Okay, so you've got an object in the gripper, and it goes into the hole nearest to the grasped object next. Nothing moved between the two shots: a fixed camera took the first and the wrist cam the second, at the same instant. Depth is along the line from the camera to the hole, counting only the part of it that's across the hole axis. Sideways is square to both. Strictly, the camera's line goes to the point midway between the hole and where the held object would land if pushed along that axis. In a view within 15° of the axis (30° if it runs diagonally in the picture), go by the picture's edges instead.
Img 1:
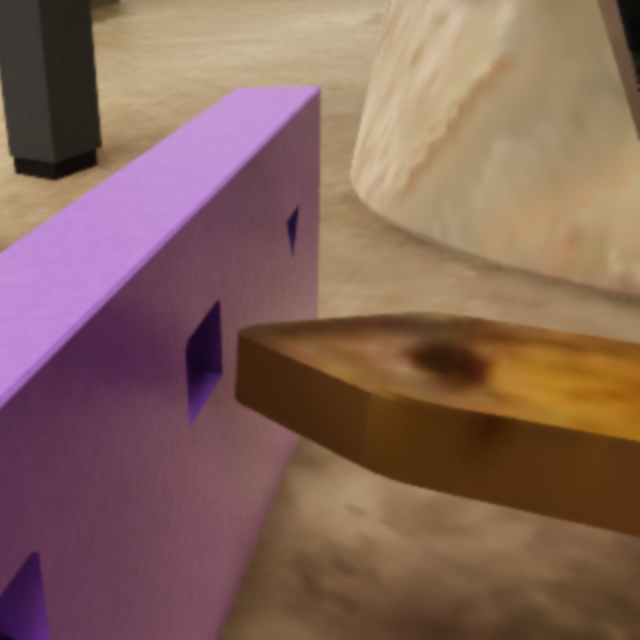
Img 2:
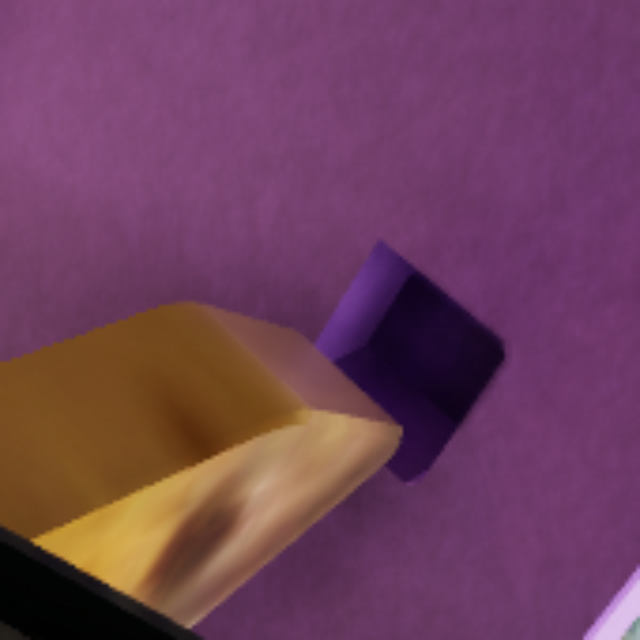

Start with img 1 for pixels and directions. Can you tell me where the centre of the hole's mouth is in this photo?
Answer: x=205, y=360

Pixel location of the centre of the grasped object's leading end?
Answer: x=236, y=362

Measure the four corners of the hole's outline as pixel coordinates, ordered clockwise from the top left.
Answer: x=220, y=296, x=222, y=374, x=189, y=428, x=185, y=343

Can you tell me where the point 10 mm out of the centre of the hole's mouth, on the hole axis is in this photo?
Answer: x=265, y=369

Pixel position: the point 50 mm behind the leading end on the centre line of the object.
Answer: x=599, y=427

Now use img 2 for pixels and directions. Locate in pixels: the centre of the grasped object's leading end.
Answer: x=352, y=390

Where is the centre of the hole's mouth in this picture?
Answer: x=396, y=365

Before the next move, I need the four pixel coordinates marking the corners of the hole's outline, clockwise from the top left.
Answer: x=379, y=238, x=512, y=348, x=414, y=492, x=291, y=381

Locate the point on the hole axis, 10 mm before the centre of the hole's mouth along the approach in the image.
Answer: x=341, y=394

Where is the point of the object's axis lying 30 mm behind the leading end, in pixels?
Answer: x=135, y=489

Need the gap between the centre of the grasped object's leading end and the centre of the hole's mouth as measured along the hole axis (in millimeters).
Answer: 4.5 mm

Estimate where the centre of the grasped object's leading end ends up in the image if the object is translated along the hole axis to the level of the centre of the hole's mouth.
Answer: x=376, y=377

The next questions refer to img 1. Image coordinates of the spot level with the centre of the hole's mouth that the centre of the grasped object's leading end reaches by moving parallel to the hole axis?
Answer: x=209, y=358

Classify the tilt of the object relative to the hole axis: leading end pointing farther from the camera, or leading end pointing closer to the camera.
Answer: Closer

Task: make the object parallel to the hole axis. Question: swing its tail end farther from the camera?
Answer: No

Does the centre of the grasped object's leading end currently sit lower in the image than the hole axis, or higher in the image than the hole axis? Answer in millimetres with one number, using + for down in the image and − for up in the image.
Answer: -0.4

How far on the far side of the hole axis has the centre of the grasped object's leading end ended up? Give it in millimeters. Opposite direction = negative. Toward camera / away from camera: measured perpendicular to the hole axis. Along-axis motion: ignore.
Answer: 2.6

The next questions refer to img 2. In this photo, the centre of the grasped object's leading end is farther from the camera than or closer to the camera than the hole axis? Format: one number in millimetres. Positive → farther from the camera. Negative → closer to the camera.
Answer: 2.6

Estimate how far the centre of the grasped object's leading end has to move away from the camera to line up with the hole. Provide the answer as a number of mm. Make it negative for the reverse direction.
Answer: -2.6
